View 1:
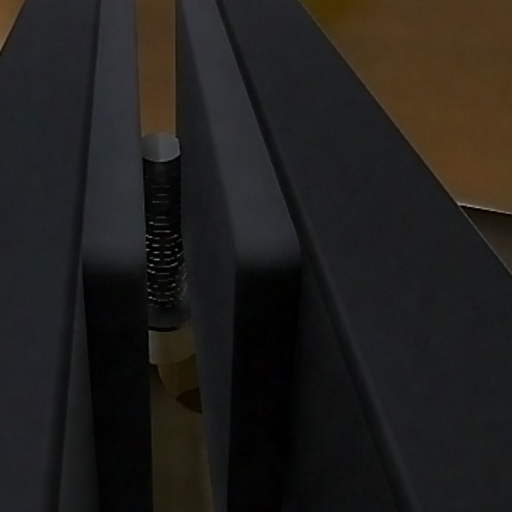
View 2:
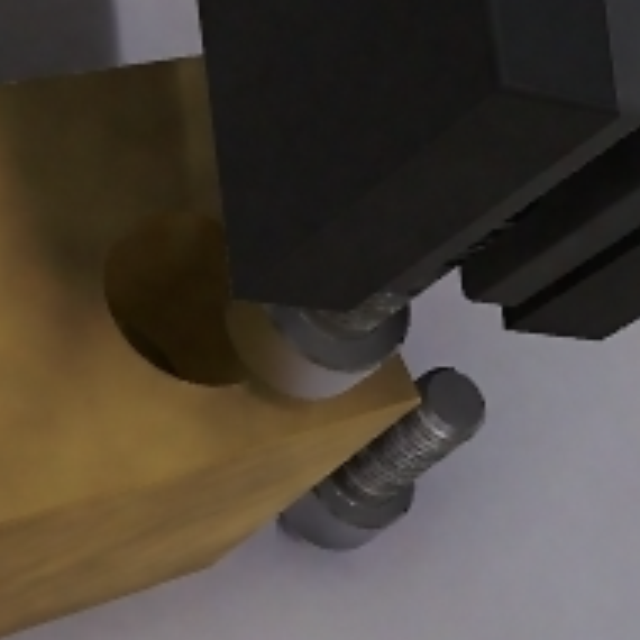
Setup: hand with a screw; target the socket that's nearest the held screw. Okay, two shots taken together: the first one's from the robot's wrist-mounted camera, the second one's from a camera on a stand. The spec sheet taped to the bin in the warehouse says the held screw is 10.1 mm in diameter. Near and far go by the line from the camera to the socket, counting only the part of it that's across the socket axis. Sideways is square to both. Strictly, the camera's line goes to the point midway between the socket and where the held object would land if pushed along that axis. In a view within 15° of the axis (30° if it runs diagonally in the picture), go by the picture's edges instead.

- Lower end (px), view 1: [162, 327]
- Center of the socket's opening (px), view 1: [208, 359]
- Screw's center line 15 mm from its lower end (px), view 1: [160, 229]
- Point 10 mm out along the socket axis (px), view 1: [209, 302]
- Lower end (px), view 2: [295, 326]
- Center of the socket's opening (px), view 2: [197, 297]
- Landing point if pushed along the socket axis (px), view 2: [278, 342]
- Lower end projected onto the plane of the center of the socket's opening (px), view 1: [162, 340]
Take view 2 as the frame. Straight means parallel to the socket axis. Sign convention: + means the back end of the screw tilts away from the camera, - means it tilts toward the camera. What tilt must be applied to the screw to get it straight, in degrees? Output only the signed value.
+4
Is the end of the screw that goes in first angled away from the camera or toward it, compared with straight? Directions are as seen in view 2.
away
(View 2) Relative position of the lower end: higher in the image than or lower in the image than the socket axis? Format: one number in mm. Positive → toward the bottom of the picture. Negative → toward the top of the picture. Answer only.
5.4
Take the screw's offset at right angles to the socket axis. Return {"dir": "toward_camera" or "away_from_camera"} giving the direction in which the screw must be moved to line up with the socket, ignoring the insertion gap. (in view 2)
{"dir": "toward_camera"}
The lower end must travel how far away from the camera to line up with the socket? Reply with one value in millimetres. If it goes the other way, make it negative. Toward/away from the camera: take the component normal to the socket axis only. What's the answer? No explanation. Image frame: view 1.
-2.0
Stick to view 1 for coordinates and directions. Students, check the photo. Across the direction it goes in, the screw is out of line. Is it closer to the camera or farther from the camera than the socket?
Farther
